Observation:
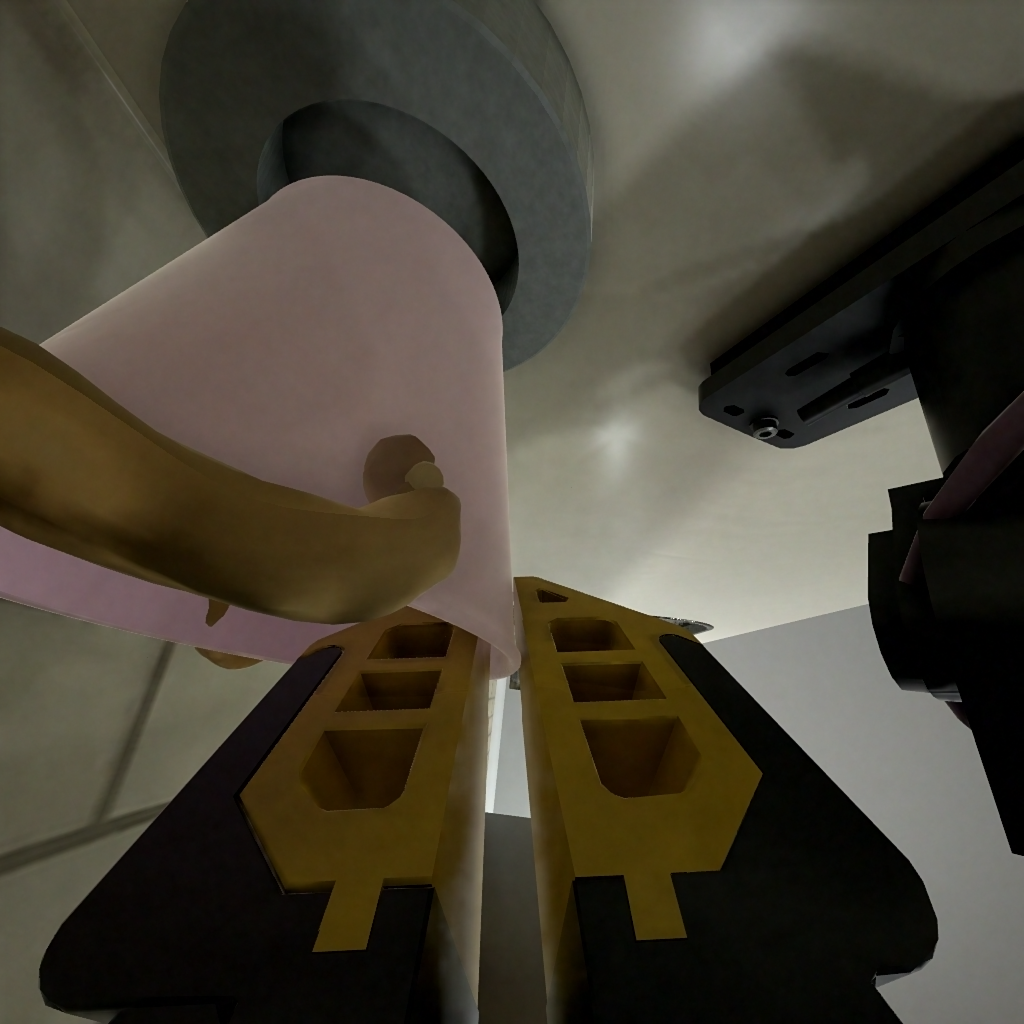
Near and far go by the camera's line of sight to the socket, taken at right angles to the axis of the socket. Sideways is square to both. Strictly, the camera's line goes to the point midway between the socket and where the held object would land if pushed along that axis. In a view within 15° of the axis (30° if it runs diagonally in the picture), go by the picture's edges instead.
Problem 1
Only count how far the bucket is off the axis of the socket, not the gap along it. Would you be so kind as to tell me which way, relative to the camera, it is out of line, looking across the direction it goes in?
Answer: Toward the camera

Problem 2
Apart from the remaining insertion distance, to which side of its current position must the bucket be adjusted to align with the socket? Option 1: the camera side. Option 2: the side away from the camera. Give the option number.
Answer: 2

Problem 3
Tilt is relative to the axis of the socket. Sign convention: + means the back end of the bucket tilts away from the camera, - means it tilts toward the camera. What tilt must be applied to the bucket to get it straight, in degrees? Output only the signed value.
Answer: +6

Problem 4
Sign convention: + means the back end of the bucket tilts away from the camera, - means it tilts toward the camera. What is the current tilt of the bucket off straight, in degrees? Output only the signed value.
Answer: -6

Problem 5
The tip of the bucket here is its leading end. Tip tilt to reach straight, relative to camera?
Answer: 6° toward the camera.

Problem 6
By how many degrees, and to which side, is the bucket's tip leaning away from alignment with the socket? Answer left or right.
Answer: 4 degrees, right

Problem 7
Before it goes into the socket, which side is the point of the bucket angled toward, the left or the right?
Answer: It's angled toward the right.

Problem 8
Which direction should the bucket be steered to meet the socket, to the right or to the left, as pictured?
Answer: It should be steered to the left.
